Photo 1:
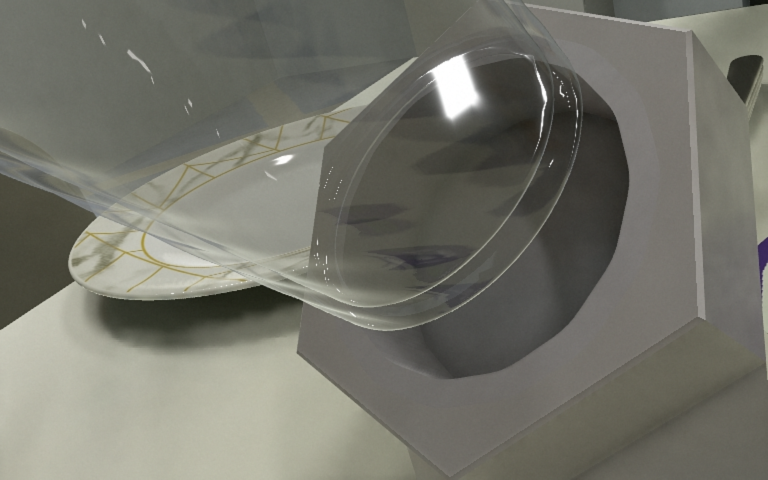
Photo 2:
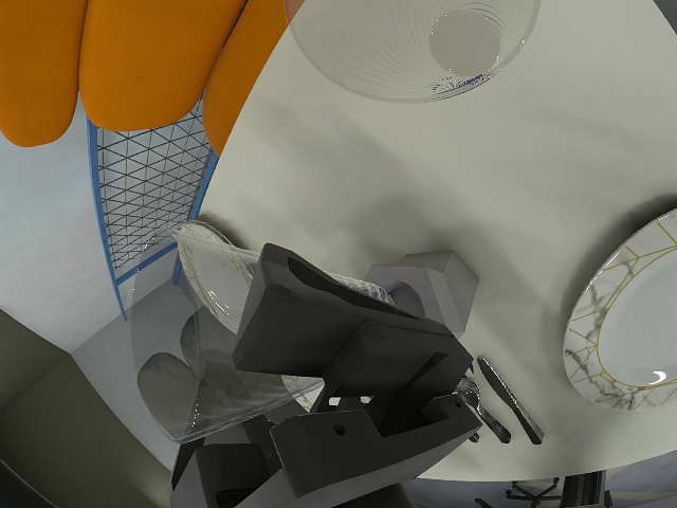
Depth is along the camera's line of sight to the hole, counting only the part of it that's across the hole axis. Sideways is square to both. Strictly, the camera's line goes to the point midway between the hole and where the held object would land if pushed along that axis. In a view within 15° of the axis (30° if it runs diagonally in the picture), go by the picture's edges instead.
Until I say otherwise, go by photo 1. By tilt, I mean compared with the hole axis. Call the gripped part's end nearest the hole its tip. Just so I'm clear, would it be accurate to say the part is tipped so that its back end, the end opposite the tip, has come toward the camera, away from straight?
No

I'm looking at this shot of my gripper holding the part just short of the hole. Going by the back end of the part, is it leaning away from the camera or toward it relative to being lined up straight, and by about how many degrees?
Away from the camera, 11°

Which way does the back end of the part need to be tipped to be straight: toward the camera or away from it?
The back end needs to be tipped toward the camera.

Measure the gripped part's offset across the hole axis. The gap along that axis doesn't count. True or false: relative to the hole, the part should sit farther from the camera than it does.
True

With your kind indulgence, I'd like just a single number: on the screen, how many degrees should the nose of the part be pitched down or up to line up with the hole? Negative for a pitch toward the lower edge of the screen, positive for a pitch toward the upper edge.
+5°
